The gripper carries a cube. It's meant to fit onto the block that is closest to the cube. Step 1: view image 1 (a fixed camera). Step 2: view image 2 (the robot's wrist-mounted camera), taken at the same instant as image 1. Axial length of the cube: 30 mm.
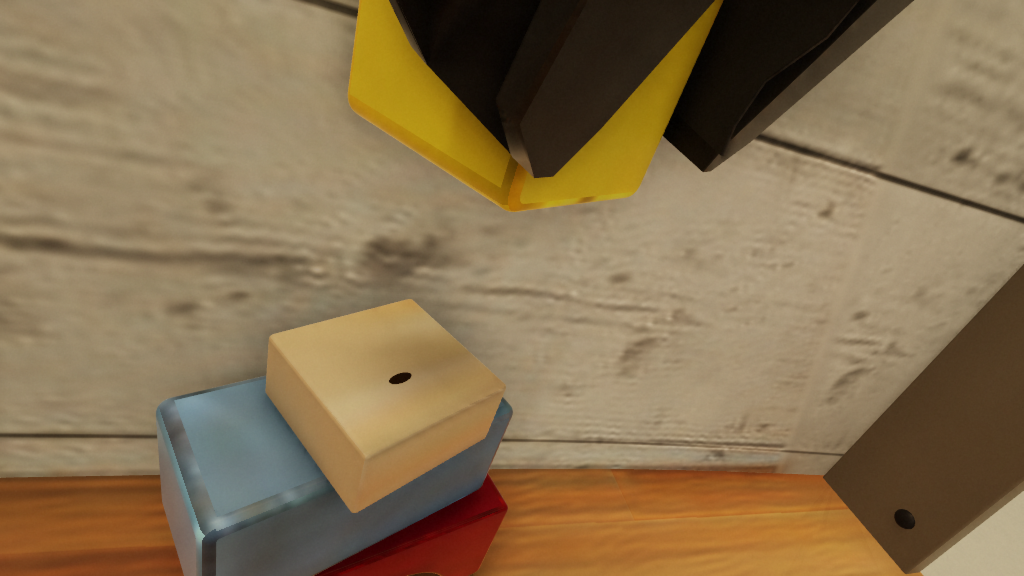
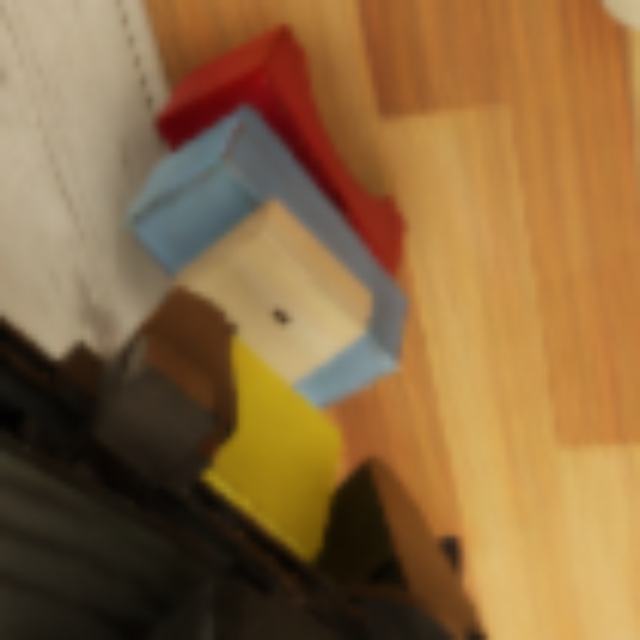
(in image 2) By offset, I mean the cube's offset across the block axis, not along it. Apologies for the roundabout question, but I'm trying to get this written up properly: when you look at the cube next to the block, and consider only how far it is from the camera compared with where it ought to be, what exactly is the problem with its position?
It's too close to the camera
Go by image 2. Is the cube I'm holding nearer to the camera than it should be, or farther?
It's nearer than it should be.
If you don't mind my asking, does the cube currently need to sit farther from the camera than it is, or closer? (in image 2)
farther
